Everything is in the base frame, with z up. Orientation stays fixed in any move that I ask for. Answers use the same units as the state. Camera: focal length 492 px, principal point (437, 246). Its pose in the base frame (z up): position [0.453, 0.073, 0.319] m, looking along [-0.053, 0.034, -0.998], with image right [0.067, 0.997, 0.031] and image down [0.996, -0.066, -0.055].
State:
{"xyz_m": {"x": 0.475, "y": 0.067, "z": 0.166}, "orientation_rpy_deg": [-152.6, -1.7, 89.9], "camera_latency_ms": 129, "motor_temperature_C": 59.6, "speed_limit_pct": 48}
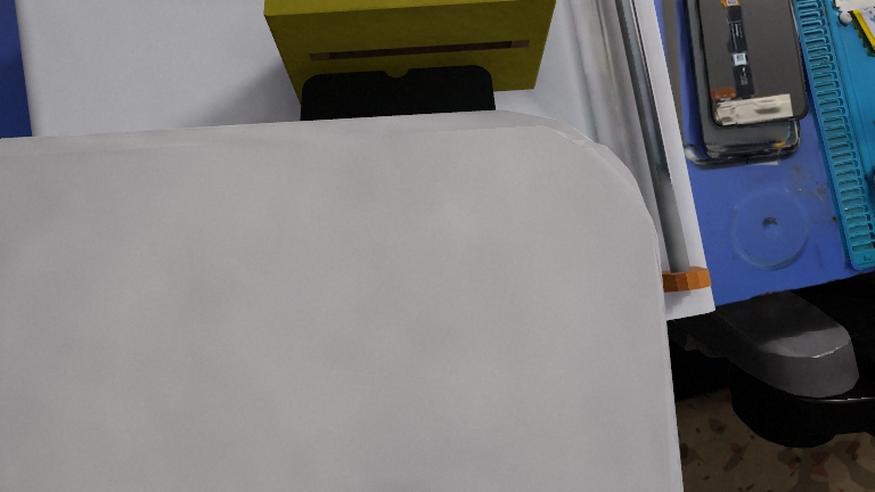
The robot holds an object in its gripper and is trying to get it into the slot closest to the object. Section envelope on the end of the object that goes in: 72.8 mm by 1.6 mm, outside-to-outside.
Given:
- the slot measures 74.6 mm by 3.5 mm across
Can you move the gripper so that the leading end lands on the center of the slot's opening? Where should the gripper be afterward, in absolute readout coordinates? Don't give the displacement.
{"x": 0.464, "y": 0.077, "z": 0.159}
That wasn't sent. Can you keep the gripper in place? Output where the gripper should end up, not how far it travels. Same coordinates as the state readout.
{"x": 0.475, "y": 0.067, "z": 0.166}
